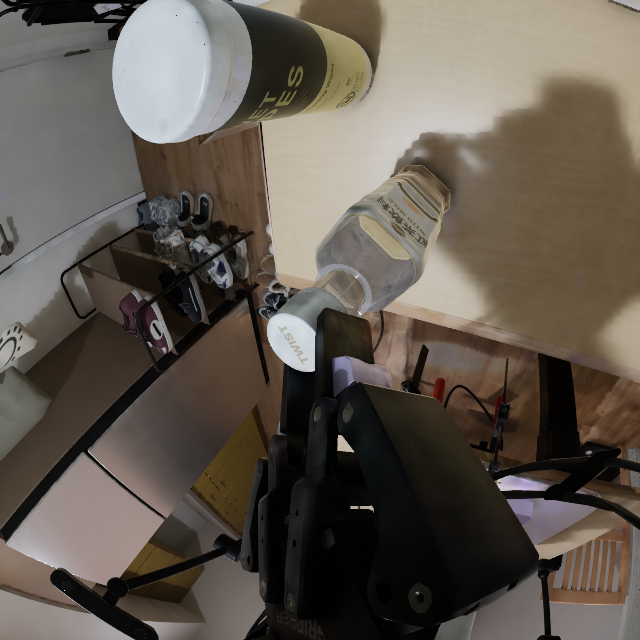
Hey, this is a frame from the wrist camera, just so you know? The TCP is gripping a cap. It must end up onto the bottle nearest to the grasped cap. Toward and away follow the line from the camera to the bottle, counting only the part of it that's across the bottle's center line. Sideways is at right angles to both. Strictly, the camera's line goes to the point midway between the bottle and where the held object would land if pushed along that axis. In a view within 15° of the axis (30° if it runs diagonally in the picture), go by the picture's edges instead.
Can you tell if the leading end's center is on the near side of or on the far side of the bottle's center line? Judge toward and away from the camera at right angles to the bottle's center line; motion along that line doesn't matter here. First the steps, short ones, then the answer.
Leading end at [320, 318], bottle at [325, 313]
Gap along the axis ≈ 6.4 mm
Pushed straight on, it lands at [326, 311]
Its miss has a component of 2.5 px to the near side
Scale that way ≈ 1.5 px/mm
Offset = 2.5 / 1.5 = 1.7 mm
=> near side
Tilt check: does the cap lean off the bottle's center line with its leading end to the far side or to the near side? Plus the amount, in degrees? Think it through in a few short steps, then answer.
Leading end at [320, 318]
20 mm back along its center line: [296, 343]
If it were straight, that would be at [298, 346]
The difference has a component of 0.6 px to the near side
At about 1.46 px/mm, that's 0.6 / 1.46 = 0.4 mm
Its tail end leans asin(0.4 / 20) = 1° that way, so its leading end points to the far side
=> far side, 1°
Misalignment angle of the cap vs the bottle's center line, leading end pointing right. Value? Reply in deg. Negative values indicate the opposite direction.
+5
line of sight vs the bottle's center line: 45°
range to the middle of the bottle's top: 15.2 cm
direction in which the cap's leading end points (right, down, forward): [0.51, -0.50, 0.70]
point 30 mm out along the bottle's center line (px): [293, 353]
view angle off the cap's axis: 45°
